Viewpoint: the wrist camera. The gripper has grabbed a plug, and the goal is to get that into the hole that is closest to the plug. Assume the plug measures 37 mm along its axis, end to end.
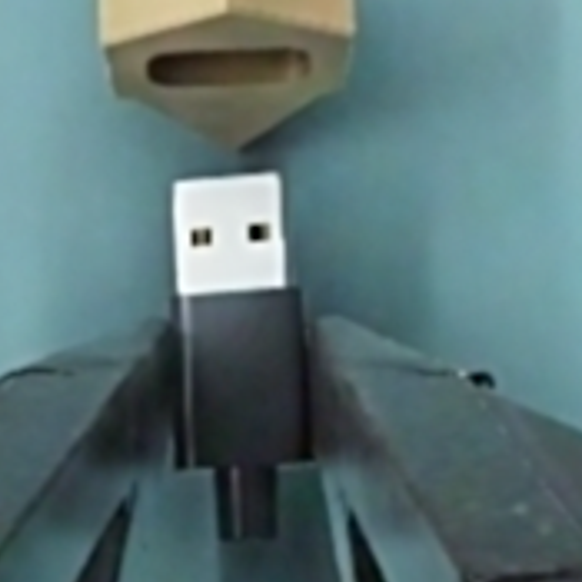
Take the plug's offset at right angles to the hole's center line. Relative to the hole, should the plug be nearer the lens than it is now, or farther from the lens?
Nearer
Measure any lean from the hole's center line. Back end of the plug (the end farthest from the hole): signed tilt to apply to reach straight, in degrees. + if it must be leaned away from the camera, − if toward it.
-5°
